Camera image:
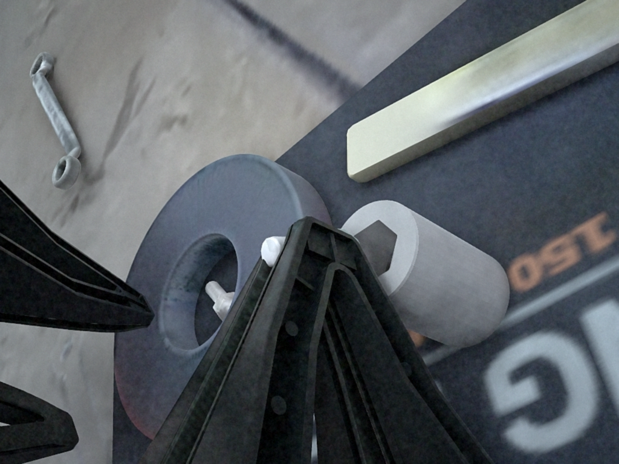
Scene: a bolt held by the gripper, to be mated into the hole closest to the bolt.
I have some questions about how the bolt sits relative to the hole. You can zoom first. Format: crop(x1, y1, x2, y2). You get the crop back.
crop(250, 160, 430, 340)
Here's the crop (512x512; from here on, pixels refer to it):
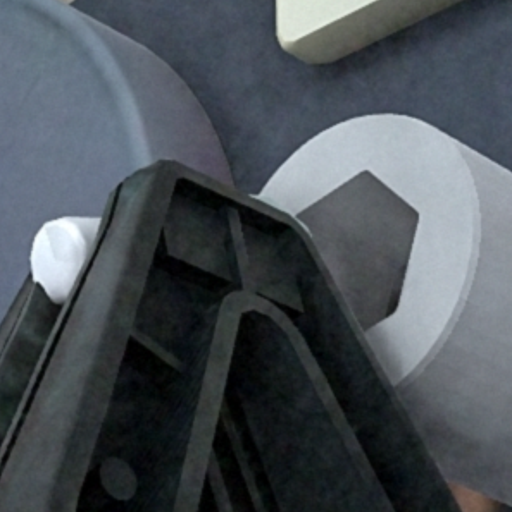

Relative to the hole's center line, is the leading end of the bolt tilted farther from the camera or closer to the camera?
Farther

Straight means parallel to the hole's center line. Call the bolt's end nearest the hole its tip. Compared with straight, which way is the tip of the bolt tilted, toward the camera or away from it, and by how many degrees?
Away from the camera, 6°
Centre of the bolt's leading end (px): [275, 261]
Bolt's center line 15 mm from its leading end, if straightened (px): [134, 194]

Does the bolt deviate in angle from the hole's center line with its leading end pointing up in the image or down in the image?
Up

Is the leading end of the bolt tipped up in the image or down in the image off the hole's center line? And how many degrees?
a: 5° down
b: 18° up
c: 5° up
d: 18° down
b

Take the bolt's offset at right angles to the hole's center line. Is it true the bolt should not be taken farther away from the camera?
Yes

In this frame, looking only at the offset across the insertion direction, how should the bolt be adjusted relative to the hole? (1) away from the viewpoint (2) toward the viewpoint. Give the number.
2
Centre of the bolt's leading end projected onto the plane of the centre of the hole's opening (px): [298, 272]
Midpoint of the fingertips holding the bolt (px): [154, 260]
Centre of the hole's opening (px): [342, 262]
